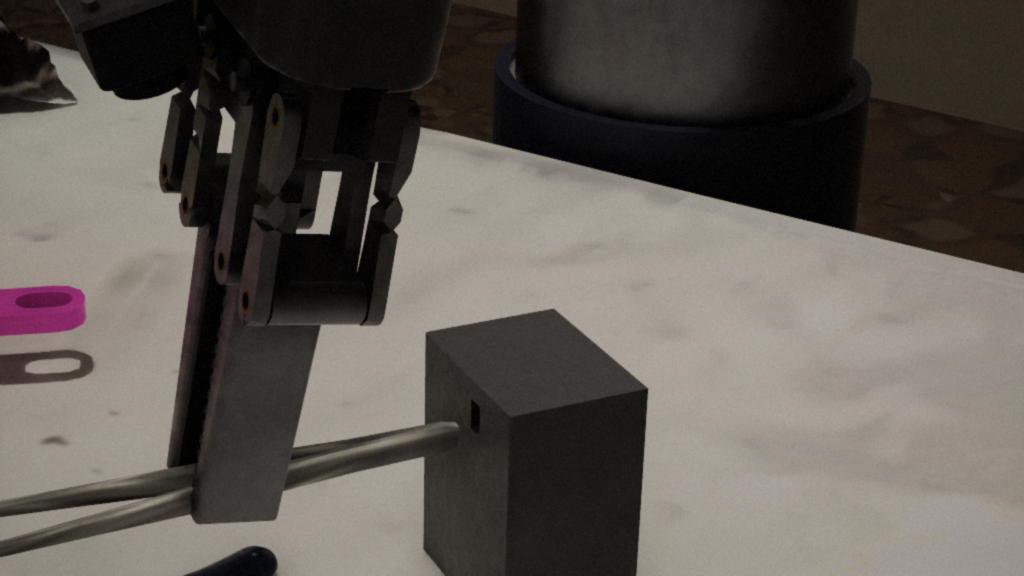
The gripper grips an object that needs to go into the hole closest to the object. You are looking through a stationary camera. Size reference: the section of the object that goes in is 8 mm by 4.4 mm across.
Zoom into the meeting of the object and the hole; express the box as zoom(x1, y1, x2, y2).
zoom(350, 350, 520, 520)
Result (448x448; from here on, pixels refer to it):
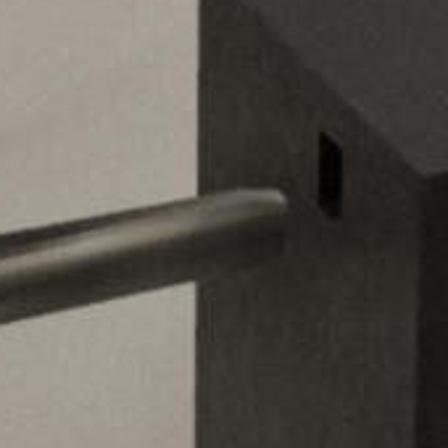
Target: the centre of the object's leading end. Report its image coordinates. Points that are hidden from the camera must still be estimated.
[281, 221]
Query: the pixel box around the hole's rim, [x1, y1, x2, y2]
[318, 128, 342, 230]
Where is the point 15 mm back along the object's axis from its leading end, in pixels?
[143, 250]
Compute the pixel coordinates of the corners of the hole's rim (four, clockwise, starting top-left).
[319, 128], [342, 151], [340, 230], [318, 206]
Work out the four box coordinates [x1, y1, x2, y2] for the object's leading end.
[275, 186, 288, 256]
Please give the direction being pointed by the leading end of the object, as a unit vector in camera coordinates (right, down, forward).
[0.90, -0.16, 0.40]
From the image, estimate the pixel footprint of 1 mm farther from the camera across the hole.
3.9
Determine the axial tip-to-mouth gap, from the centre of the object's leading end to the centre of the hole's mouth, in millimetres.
3
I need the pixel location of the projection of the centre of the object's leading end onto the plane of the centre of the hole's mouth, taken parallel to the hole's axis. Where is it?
[311, 214]
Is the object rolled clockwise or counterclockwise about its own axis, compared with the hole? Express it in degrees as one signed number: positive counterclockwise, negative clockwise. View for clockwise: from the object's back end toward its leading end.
-4
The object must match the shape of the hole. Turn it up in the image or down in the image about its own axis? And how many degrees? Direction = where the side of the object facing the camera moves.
4° up
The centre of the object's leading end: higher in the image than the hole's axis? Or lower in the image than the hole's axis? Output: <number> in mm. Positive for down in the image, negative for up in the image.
3
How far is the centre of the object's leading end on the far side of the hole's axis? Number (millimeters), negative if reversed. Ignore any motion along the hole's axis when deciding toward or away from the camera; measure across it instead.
7
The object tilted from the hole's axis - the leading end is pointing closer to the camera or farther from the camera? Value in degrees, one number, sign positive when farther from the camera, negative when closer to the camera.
-1
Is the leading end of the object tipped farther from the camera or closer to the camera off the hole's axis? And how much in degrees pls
1° closer
